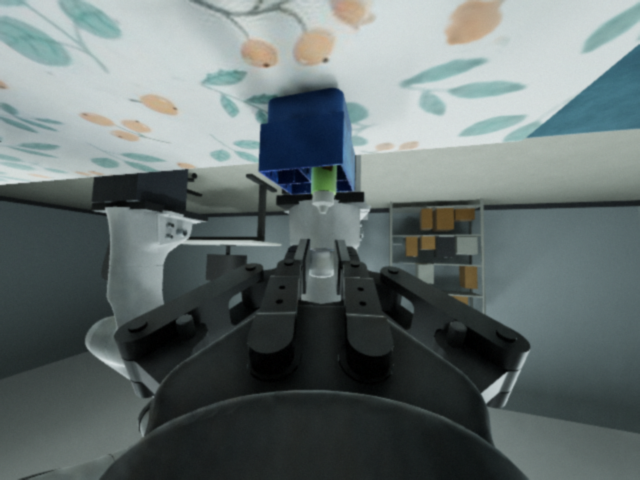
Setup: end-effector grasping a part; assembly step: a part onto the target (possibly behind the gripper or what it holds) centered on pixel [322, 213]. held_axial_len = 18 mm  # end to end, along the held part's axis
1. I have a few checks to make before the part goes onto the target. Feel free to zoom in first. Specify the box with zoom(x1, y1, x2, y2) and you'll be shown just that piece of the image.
zoom(270, 180, 380, 290)
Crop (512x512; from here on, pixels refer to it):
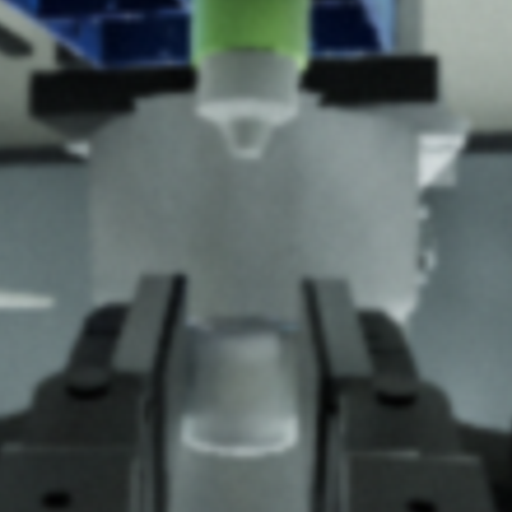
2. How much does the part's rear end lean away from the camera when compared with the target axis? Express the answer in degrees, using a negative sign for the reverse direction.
9
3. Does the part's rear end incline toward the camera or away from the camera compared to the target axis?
away
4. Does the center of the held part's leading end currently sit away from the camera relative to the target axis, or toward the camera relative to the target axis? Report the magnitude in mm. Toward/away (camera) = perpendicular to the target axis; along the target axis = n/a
Hard to tell from this view: somewhere between 2.0 mm toward and 14.0 mm away. I'd look again from closer, or from another side.
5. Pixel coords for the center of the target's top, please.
(246, 153)
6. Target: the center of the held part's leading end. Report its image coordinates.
(241, 323)
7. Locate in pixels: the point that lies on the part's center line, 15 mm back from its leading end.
(239, 419)
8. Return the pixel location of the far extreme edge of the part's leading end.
(242, 315)
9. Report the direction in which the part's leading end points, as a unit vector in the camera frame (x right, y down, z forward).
[0.02, -1.00, -0.09]
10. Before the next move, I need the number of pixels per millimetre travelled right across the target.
6.6
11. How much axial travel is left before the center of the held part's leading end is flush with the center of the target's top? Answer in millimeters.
25.5 mm
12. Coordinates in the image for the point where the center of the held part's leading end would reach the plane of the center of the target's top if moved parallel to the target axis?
(245, 158)
